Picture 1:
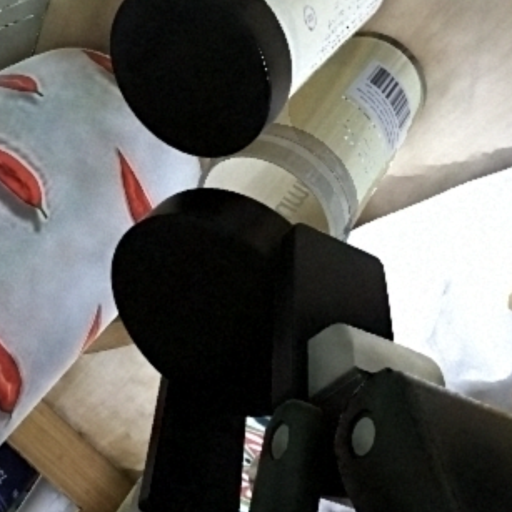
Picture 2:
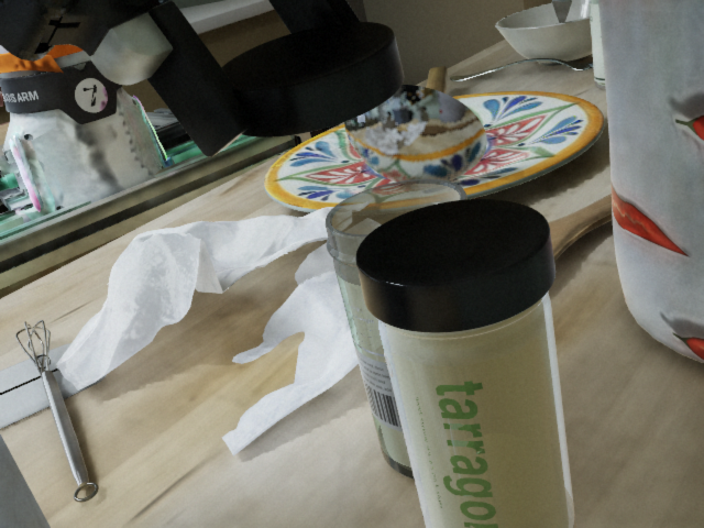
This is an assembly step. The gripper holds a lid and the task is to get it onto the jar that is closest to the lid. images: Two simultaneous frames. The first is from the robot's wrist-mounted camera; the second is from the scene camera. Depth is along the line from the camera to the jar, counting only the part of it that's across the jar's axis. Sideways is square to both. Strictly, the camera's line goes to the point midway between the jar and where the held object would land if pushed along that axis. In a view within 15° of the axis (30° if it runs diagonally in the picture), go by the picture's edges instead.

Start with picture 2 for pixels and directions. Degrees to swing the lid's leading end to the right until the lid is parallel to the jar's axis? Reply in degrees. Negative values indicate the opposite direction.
-1
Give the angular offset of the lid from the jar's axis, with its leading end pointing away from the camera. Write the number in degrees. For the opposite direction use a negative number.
+7
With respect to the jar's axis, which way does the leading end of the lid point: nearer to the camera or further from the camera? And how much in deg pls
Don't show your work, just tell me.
further, 7°
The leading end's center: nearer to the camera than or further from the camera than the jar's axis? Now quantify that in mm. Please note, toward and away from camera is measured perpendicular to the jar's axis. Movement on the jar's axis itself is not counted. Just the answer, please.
nearer, 12 mm
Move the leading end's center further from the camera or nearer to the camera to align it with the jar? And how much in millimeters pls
further, 12 mm
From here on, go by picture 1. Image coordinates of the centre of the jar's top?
(261, 219)
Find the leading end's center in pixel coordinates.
(233, 289)
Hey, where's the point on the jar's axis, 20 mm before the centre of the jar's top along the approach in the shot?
(229, 259)
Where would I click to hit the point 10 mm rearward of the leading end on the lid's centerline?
(211, 314)
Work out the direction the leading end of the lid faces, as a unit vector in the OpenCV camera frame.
[0.51, -0.42, 0.75]
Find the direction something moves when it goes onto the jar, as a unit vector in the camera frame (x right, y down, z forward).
[0.51, -0.53, 0.68]
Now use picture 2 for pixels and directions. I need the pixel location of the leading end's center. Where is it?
(314, 97)
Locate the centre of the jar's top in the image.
(394, 205)
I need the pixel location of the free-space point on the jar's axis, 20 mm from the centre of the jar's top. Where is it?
(382, 147)
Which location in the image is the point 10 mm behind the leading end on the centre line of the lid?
(305, 63)
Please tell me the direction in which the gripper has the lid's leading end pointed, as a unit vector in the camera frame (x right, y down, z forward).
[0.23, 0.82, 0.53]
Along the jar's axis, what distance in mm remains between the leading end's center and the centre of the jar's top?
42 mm
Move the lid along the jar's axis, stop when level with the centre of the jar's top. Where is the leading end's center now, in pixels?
(347, 230)
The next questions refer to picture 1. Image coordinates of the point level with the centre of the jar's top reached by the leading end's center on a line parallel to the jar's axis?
(306, 192)
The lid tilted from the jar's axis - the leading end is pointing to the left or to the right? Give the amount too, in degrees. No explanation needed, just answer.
right, 3°
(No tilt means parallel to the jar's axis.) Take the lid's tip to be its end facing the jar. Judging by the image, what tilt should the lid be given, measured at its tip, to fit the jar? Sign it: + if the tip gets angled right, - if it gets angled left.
-3°
